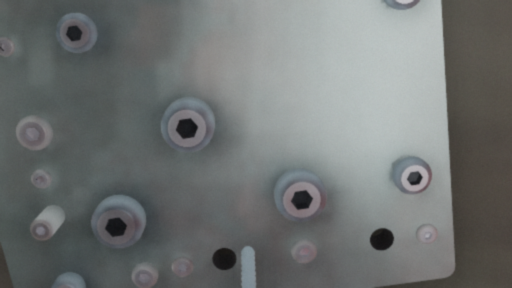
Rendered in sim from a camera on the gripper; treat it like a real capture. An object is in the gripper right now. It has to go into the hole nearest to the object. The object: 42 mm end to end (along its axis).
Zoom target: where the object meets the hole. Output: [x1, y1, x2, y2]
[180, 148, 320, 288]
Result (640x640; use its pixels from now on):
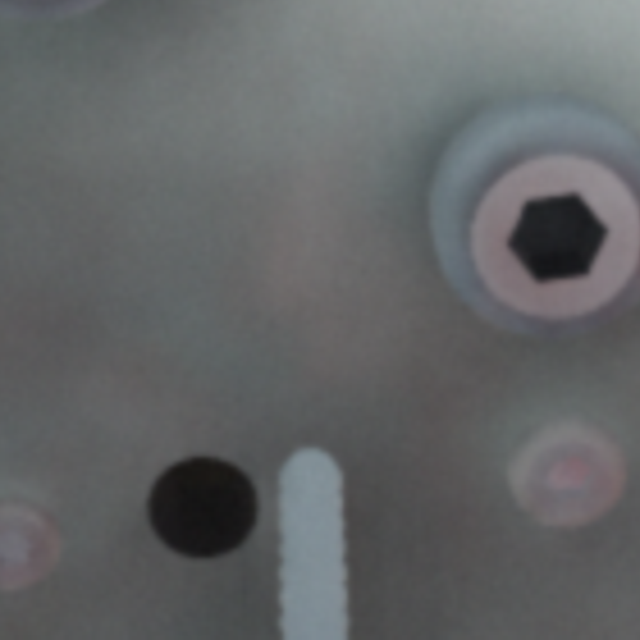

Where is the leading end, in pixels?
[310, 469]

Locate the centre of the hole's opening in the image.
[203, 507]

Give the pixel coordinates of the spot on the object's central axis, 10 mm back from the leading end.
[313, 594]

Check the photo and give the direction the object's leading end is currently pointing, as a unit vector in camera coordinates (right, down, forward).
[-0.03, -0.44, 0.90]

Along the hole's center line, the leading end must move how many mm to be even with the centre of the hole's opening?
6.6 mm

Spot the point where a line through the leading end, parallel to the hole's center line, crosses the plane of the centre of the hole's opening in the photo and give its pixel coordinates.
[308, 417]

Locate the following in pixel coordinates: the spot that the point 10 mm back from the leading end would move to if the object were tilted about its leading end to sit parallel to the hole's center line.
[314, 559]

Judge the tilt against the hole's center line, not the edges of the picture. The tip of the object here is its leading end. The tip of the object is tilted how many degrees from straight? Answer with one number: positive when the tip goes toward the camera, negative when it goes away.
+11°

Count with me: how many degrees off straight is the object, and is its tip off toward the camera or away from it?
11 degrees, toward the camera.

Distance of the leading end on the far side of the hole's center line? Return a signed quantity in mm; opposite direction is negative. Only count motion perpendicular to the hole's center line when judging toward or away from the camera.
-5.5
